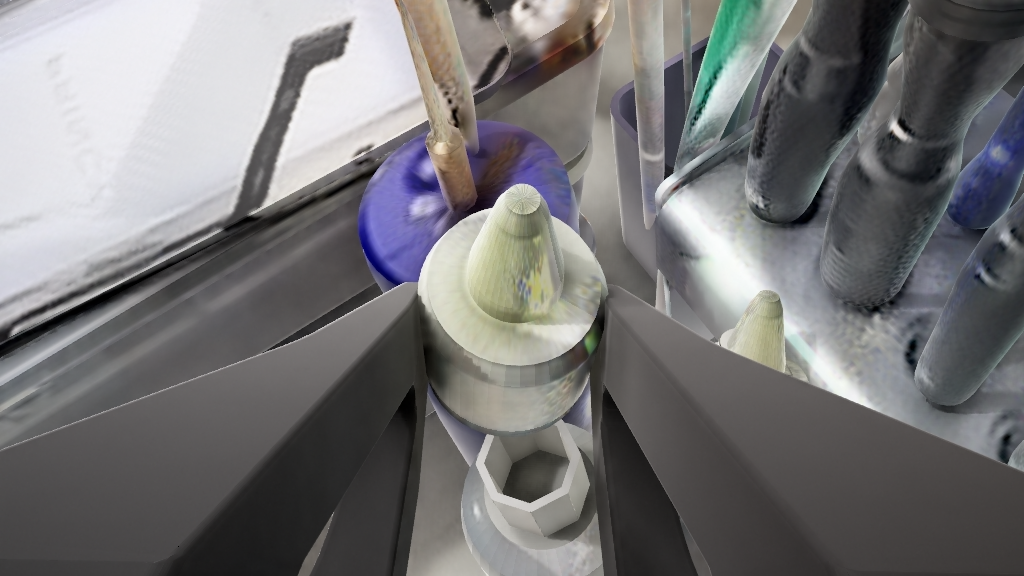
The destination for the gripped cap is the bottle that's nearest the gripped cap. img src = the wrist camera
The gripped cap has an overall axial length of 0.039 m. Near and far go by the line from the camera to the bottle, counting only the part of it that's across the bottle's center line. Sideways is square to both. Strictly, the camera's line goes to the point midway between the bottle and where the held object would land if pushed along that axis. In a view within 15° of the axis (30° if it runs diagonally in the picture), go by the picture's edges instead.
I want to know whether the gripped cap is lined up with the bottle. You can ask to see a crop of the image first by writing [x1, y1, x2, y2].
[190, 106, 660, 576]
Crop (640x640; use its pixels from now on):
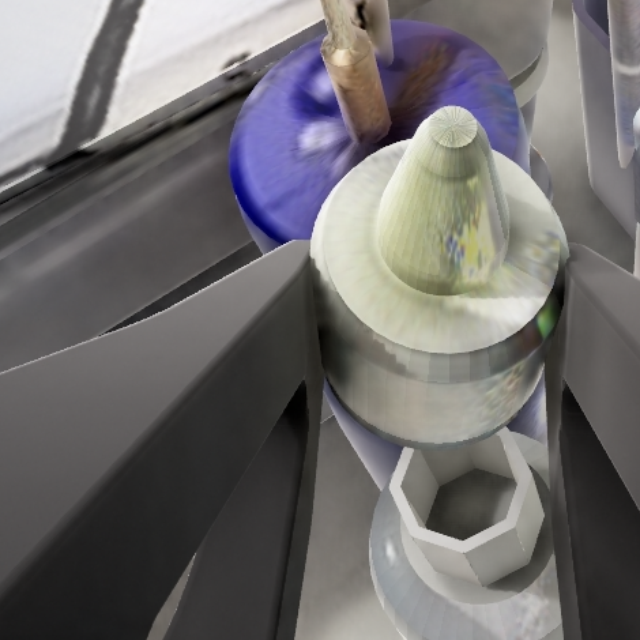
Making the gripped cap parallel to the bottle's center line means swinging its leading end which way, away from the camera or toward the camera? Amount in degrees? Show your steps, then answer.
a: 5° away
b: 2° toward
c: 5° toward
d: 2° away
Leading end at [430, 342]
30 mm back along its center line: [438, 187]
If it were straight, that would be at [365, 185]
The difference has a component of 27.7 px toward the camera
At about 10.77 px/mm, that's 27.7 / 10.77 = 2.6 mm
Its tail end leans asin(2.6 / 30) = 5° that way, so its leading end points away from the camera
Final answer: c
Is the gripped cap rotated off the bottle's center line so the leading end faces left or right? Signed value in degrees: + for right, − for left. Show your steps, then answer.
Leading end at [430, 342]
30 mm back along its center line: [438, 187]
If it were straight, that would be at [365, 185]
The difference has a component of 66.1 px right
At about 12.9 px/mm, that's 66.1 / 12.9 = 5.1 mm
Its tail end leans asin(5.1 / 30) = 10° that way, so its leading end points left
Final answer: -10
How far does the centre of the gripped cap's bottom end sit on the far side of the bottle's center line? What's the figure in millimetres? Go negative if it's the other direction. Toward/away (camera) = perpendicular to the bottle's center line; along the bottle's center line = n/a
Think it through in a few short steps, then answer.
Leading end at [430, 342], bottle at [459, 481]
Gap along the axis ≈ 36.9 mm
Pushed straight on, it lands at [479, 461]
Its miss has a component of 9.2 px away from the camera
Scale that way ≈ 7.57 px/mm
Offset = 9.2 / 7.57 = 1.2 mm
Final answer: +1.2
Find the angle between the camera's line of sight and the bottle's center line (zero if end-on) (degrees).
20°
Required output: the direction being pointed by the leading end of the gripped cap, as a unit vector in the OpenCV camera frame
[-0.03, 0.47, 0.88]
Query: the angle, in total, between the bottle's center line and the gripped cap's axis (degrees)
11°
